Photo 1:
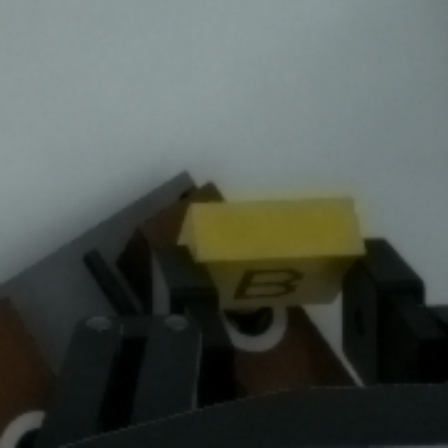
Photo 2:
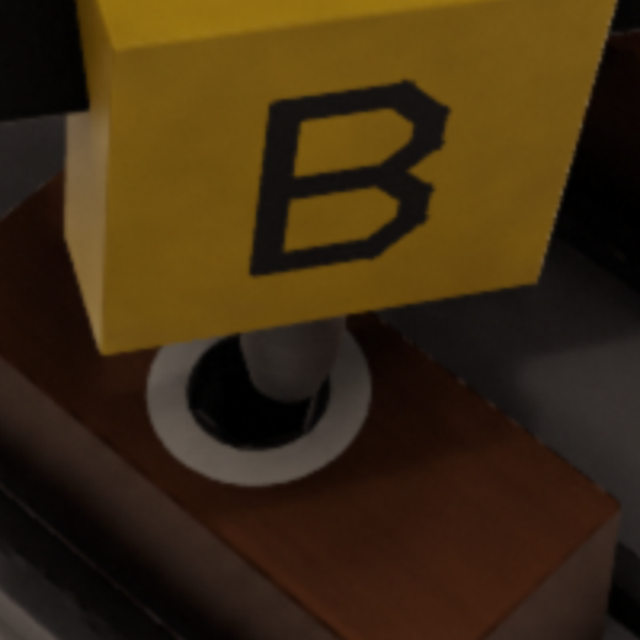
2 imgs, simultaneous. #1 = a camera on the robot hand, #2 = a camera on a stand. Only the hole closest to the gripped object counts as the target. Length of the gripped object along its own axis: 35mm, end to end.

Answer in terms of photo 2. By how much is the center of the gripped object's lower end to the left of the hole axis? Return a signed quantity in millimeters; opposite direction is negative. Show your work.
Leading end at (286, 374), hole at (258, 389)
Gap along the axis ≈ 2.0 mm
Pushed straight in, it lands at (287, 393)
Its miss has a component of 29.1 px to the right
Scale that way ≈ 16.07 px/mm
Offset = 29.1 / 16.07 = 1.8 mm
Answer: -1.8
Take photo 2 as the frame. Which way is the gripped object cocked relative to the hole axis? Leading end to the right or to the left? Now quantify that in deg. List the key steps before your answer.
Leading end at (286, 374)
30 mm back along its center line: (338, 21)
If it were straight, that would be at (254, 43)
The difference has a component of 86.1 px to the right
At about 19.77 px/mm, that's 86.1 / 19.77 = 4.4 mm
Its tail end leans asin(4.4 / 30) = 8° that way, so its leading end points to the left
Answer: 8° left
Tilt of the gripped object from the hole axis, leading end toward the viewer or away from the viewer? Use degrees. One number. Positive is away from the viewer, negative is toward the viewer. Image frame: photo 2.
-2
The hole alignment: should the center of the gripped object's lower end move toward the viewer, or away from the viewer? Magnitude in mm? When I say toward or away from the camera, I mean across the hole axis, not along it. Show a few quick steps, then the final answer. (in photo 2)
Photo 2: leading end at (286, 374), hole at (258, 389)
Photo 1: leading end at (242, 301), hole at (248, 310)
Let g be the gap along the axis, d the offset away from photo 2's camera, and s the offset to the right in photo 2
s ≈ 1.8 mm
In photo 2 it looks 0.7 mm out along the axis: 0.55 g + 0.83 d - 0.01 s = 0.7
In photo 1 it looks 0.2 mm out along the axis: 0.44 g - 0.7 d - 0.56 s = 0.2
Solving: g = 2.0 mm, d = -0.5 mm
Answer: 0.5 mm away
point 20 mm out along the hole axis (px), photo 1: (285, 269)
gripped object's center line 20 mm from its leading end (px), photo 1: (260, 261)
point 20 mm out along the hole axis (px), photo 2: (235, 188)
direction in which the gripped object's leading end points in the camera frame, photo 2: [-0.11, 0.53, 0.84]
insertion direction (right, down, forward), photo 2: [0.03, 0.48, 0.88]
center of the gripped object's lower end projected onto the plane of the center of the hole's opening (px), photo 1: (238, 304)
